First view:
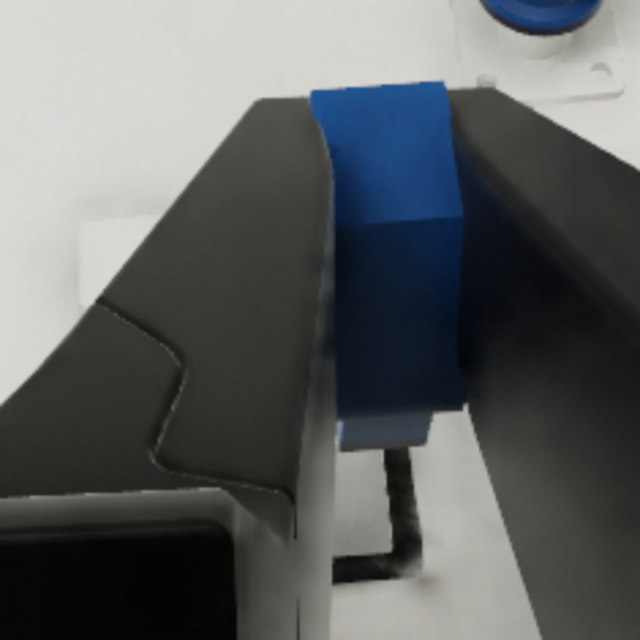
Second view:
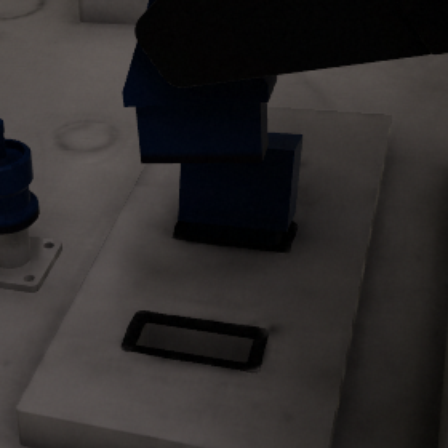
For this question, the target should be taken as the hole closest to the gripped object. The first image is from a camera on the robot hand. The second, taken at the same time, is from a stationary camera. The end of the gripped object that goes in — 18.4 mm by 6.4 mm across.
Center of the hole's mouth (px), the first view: (342, 444)
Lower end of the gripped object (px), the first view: (365, 327)
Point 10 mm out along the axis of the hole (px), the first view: (339, 415)
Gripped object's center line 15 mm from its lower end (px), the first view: (377, 236)
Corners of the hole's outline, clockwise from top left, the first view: (293, 344), (371, 337), (395, 552), (310, 558)
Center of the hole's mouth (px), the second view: (194, 340)
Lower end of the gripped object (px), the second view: (204, 154)
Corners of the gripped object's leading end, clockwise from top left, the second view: (150, 147), (268, 145), (262, 162), (141, 163)
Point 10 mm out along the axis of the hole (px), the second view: (195, 294)
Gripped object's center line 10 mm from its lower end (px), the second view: (200, 92)
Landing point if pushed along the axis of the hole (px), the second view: (199, 331)
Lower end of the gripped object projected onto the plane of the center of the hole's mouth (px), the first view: (371, 446)

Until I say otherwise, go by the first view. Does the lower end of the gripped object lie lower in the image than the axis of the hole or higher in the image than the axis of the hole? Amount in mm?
0 mm

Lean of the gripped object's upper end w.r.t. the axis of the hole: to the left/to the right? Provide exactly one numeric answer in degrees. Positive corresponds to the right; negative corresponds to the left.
4

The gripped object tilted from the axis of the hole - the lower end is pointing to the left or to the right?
Left

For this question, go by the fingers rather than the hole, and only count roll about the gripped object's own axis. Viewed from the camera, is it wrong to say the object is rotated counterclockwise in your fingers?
No

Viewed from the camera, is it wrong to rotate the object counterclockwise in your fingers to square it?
Yes

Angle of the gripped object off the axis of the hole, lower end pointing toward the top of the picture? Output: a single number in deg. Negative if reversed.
-6

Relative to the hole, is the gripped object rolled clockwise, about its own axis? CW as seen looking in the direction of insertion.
No

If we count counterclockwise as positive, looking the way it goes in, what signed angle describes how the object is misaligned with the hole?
2°

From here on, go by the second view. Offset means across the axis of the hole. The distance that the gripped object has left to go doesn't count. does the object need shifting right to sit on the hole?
no

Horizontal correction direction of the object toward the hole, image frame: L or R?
L
